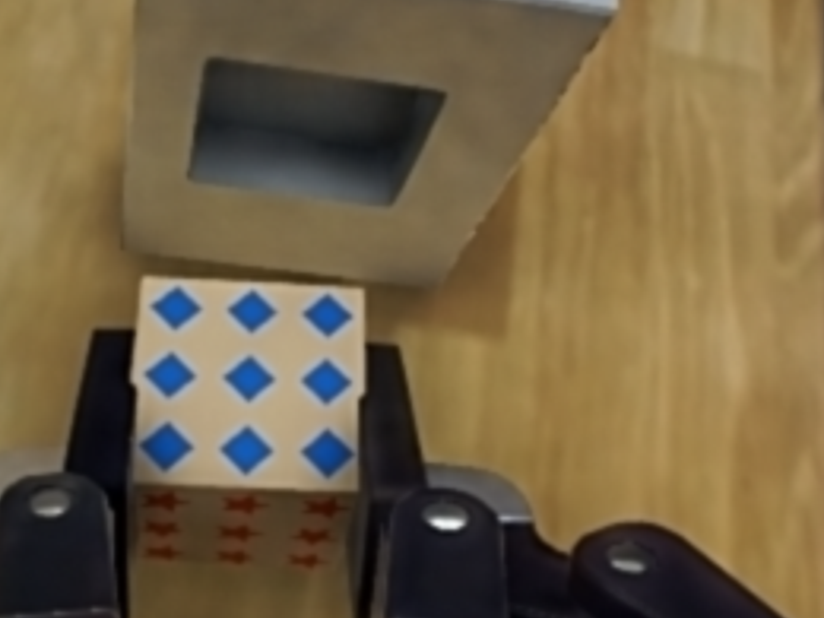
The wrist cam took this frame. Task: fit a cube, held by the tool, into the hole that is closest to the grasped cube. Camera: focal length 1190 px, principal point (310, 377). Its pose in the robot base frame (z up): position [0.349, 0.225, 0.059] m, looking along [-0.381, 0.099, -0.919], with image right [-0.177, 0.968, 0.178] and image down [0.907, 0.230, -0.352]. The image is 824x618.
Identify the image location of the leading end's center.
(250, 331)

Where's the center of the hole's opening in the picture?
(308, 140)

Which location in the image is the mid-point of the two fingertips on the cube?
(246, 395)

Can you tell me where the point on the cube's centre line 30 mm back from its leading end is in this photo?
(236, 527)

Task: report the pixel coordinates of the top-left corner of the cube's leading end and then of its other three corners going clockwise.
(142, 267), (366, 284), (341, 385), (149, 371)

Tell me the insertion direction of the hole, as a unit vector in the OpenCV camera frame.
[0.05, -0.93, 0.36]

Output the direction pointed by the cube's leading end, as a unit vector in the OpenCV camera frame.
[0.04, -0.89, 0.46]

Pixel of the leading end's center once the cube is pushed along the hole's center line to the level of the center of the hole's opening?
(262, 158)

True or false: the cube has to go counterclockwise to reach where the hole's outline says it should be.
False.

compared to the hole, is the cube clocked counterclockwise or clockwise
counterclockwise

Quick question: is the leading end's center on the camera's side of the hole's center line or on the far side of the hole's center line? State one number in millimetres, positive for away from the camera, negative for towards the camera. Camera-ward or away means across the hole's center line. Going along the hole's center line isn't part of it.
6

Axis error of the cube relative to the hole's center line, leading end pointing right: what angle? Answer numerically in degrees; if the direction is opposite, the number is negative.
0

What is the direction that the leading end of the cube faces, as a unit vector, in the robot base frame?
[-0.99, -0.12, -0.11]

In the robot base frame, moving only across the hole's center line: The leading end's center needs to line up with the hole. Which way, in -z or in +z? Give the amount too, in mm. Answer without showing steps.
+z, 7 mm

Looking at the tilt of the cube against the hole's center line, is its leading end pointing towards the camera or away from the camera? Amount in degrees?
Away, 6°

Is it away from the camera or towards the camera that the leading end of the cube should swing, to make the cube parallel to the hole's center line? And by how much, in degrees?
Towards, 6°

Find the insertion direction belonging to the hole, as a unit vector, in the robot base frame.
[-0.99, -0.13, 0.00]

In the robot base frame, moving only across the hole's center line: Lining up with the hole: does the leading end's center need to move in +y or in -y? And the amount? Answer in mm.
+y, 6 mm

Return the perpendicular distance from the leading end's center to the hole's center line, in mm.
9 mm
